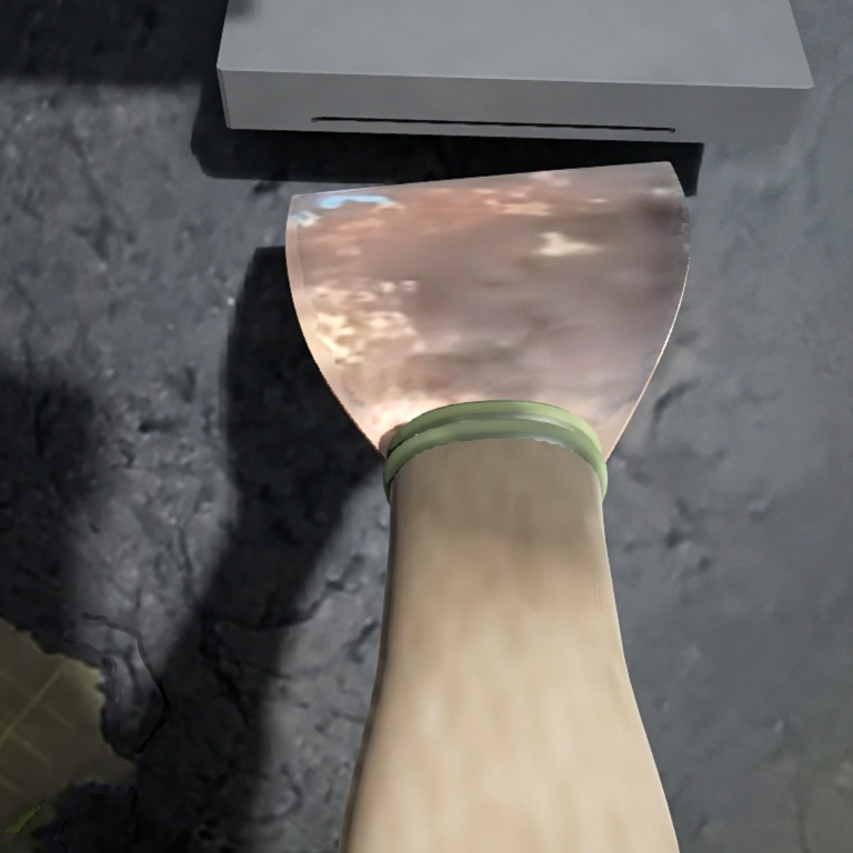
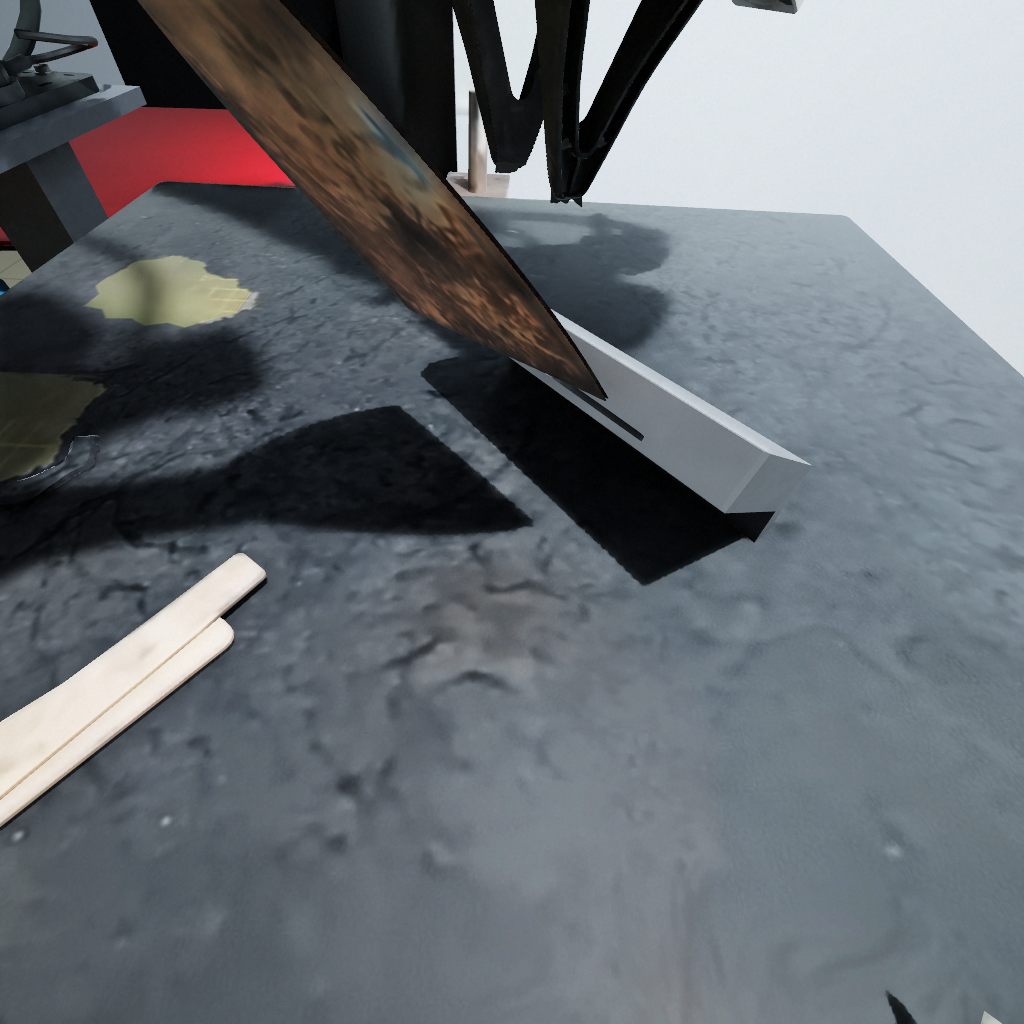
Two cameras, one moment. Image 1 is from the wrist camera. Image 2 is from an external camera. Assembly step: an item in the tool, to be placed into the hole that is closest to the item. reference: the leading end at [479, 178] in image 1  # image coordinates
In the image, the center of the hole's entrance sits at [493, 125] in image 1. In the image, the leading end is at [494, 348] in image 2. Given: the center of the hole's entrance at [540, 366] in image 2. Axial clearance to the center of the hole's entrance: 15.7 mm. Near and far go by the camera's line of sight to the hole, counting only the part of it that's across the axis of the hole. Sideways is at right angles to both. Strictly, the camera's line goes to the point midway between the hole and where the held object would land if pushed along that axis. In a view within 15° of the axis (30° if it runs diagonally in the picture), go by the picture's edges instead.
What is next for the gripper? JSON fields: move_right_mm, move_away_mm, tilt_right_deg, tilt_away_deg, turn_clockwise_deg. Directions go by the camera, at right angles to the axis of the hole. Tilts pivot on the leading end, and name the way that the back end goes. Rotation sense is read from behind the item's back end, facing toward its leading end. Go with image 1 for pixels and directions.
{"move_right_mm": 3.5, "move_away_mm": 0.1, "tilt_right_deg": 0, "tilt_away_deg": 22, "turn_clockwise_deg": 8}
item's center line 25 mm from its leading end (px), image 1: [480, 231]
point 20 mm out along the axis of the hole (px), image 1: [496, 193]
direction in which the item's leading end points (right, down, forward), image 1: [0.03, -0.59, 0.81]
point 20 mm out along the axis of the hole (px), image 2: [491, 349]
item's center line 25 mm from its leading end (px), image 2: [436, 282]
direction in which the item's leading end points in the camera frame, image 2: [0.47, 0.31, 0.83]
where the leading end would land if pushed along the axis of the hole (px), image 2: [532, 361]
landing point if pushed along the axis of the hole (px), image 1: [477, 125]
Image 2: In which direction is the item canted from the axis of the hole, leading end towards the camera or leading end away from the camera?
away
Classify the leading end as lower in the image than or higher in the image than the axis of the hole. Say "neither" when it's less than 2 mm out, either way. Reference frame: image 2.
neither
